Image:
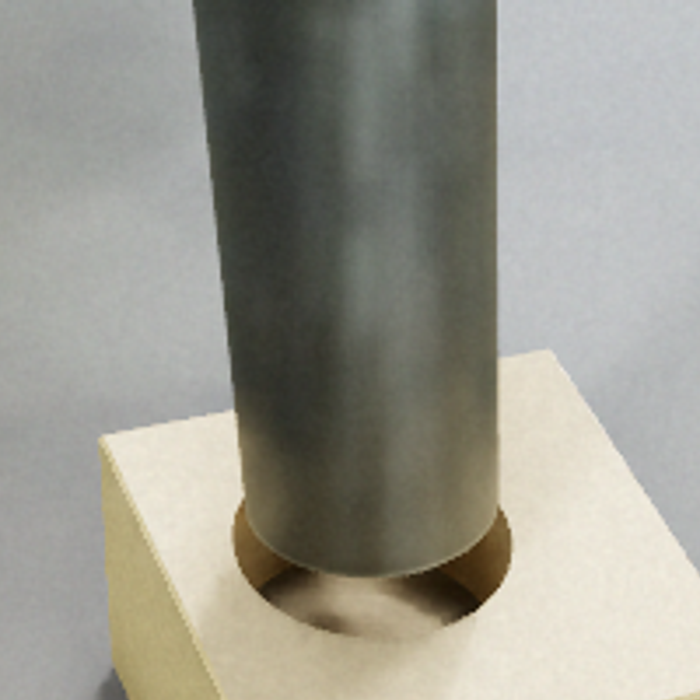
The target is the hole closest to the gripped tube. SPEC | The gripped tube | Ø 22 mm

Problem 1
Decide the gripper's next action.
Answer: Tilt the gripped tube's tail end 5 deg right and 5 deg toward the camera, pivoting on its leading end. Then slide it straight in.
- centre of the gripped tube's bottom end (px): [373, 499]
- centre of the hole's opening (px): [374, 537]
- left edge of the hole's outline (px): [232, 527]
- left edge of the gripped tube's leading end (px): [245, 499]
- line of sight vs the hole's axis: 45 deg
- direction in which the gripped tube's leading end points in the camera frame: [-0.10, 0.75, 0.66]
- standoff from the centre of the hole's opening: 4.6 mm
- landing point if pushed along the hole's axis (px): [371, 536]
